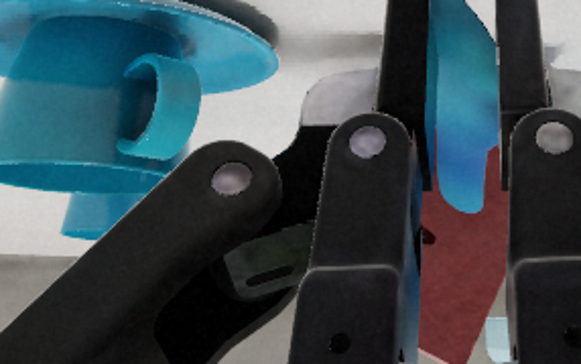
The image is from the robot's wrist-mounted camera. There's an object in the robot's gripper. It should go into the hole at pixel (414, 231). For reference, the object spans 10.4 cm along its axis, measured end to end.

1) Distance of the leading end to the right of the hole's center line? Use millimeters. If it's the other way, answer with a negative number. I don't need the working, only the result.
9

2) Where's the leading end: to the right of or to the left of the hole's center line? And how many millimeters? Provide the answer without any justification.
9 mm right

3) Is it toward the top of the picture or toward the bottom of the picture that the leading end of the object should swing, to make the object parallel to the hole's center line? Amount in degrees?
11° up

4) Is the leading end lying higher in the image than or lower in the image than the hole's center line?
Higher

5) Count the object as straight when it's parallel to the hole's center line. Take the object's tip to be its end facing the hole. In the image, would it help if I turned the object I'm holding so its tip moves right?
No

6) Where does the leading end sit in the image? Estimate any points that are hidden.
x=461, y=207

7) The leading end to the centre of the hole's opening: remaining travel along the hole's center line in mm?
Can't tell exactly when looking along the axis: probably 19 to 47 mm. A side view would help.

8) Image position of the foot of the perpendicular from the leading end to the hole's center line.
x=426, y=218

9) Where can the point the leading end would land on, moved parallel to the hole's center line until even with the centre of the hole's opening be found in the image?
x=446, y=221
